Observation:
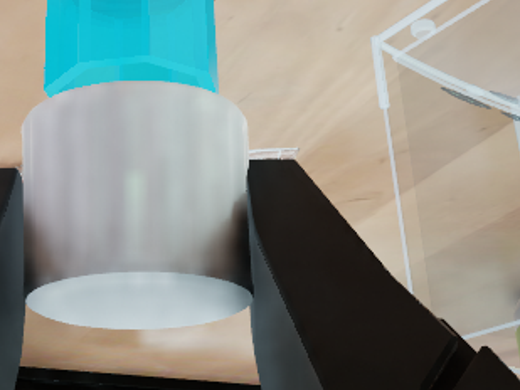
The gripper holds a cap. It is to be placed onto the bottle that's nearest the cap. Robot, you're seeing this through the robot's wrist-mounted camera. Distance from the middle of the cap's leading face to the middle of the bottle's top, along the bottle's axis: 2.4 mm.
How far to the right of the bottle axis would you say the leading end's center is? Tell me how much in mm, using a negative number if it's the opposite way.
0.1

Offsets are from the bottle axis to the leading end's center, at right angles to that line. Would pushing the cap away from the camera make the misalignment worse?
Yes

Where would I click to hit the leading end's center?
(133, 127)

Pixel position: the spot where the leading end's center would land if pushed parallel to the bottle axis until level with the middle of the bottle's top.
(133, 106)

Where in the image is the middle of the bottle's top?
(131, 95)

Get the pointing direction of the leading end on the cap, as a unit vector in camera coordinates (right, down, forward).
[0.01, -0.88, 0.47]

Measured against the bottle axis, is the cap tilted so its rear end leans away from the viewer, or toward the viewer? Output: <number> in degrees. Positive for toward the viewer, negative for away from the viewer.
-1
